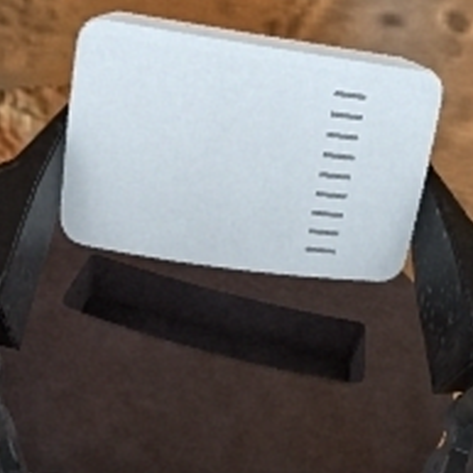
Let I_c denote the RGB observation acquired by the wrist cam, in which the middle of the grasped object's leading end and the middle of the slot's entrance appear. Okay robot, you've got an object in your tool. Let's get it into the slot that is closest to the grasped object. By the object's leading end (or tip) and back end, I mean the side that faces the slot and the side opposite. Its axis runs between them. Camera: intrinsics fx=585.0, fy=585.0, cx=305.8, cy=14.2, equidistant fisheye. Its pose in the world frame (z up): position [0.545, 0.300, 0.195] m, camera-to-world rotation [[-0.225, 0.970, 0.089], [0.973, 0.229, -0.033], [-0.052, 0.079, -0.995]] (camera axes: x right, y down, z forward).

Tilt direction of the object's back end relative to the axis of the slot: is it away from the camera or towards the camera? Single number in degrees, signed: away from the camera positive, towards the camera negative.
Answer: 15
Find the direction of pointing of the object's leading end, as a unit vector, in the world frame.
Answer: [1.00, 0.06, 0.06]
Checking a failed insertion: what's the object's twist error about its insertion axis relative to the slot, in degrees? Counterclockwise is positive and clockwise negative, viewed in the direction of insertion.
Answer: 11°
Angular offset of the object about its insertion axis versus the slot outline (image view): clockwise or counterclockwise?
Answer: counterclockwise
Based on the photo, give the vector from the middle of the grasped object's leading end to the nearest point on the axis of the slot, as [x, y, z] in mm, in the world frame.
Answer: [-0.1, -0.4, -0.6]
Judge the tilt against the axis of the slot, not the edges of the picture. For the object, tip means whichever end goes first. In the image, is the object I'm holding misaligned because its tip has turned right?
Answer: Yes
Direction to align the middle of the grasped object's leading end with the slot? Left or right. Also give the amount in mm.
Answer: Left, 0.3 mm
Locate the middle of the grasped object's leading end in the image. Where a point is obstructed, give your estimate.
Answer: (231, 251)
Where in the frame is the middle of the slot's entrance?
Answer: (216, 320)
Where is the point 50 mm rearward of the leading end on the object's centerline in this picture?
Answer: (264, 47)
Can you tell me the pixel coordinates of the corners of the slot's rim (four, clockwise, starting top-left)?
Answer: (91, 252), (366, 323), (364, 385), (58, 304)
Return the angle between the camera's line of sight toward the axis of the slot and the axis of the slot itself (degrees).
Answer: 42°
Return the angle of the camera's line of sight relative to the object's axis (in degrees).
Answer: 64°
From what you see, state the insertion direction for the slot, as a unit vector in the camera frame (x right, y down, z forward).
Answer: [-0.21, 0.93, 0.29]
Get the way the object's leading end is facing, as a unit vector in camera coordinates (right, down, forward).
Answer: [-0.17, 0.98, 0.03]
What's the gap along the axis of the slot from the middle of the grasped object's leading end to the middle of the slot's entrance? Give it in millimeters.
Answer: 26.7 mm
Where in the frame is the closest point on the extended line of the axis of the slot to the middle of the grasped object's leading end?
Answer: (230, 249)
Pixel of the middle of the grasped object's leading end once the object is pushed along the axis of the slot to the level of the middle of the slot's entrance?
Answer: (217, 322)
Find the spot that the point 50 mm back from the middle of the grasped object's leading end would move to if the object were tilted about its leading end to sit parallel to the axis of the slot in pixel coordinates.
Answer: (269, 63)
